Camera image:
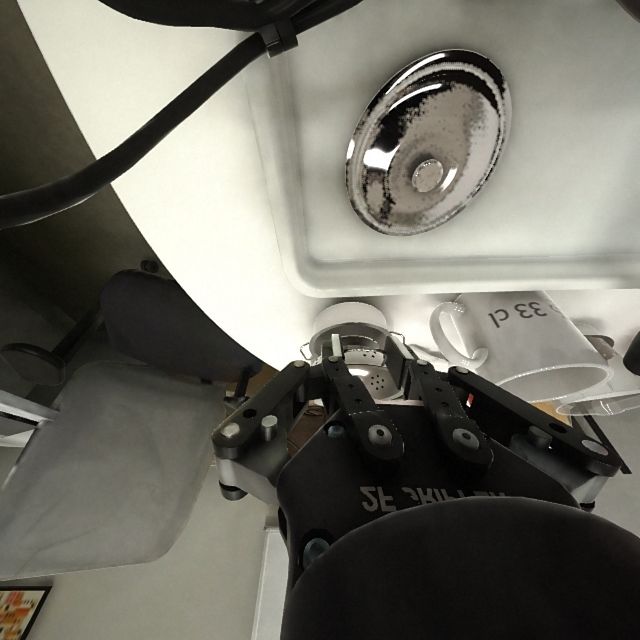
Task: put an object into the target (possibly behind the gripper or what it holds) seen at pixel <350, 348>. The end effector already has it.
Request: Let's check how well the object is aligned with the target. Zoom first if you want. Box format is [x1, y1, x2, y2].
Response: [240, 240, 430, 430]
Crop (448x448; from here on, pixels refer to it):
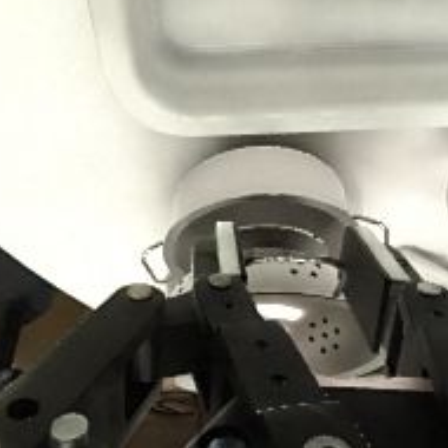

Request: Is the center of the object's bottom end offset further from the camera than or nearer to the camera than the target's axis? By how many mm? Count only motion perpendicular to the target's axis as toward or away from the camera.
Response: Can't tell exactly from this view: somewhere between 31.0 mm nearer and 21.0 mm nearer. A closer look or another angle would help.

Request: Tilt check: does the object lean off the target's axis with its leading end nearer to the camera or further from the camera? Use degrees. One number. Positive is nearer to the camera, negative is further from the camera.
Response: 2

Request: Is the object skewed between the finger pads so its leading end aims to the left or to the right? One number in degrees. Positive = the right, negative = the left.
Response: 0

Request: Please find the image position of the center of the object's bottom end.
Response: [262, 259]

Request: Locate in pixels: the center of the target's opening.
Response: [261, 255]

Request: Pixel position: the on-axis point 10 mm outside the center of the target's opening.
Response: [262, 273]

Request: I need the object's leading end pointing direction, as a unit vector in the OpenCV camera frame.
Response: [0.04, -0.80, 0.60]

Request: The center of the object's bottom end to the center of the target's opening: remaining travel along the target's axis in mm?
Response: 19.2 mm

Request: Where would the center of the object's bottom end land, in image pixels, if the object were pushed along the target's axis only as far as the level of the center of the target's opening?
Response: [260, 223]
